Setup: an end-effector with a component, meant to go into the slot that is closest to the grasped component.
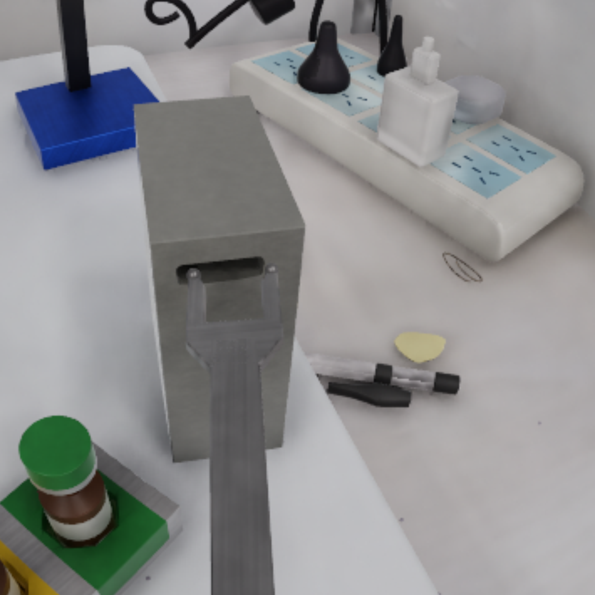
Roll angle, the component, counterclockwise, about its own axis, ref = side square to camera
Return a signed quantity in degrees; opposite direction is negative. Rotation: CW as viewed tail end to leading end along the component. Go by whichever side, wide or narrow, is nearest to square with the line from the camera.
3
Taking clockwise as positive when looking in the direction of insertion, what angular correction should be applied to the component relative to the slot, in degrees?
5°
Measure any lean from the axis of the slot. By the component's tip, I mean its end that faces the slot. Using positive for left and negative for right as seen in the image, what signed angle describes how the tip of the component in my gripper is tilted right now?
-9°
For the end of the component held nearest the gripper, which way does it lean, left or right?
left
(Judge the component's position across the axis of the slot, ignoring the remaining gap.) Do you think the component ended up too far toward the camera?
Yes
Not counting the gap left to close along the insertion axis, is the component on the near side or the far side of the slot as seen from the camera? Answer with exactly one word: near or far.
near
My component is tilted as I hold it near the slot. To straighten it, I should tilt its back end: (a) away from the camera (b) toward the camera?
a
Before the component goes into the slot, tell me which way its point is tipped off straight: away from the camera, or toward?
Away
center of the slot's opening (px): (220,271)
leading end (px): (232,268)
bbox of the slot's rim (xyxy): [175, 257, 264, 284]
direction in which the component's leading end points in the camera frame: [-0.04, -0.60, 0.80]
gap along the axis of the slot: 11 mm
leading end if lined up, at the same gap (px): (230,309)
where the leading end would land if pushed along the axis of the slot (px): (222,231)
